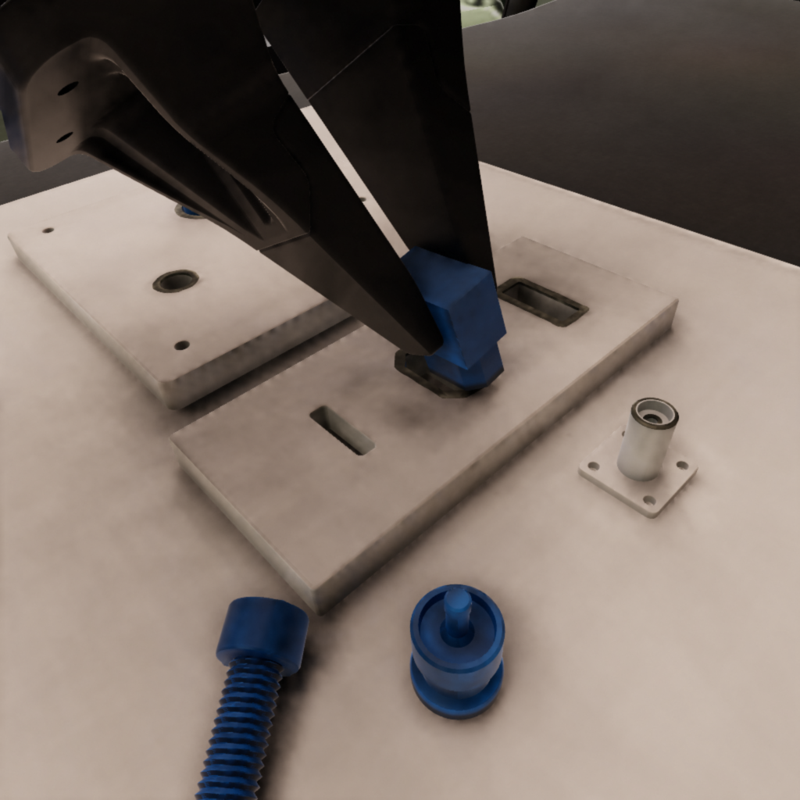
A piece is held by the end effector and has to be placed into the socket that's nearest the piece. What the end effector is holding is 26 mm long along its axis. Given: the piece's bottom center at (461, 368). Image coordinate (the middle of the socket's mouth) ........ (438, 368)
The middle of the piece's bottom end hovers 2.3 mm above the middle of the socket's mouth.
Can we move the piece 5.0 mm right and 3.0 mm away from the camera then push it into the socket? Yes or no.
No. That move goes the wrong way. Tilt the piece's back end 14 degrees right and 5 degrees away from the camera, pivoting on its bottom. Shift the piece 5.0 mm left and 3.0 mm away from the camera. Then slide it straight in.
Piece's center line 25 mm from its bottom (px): (431, 277)
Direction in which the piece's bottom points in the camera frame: [0.30, 0.66, 0.69]
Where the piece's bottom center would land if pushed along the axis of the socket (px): (461, 376)
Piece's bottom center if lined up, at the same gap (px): (438, 360)
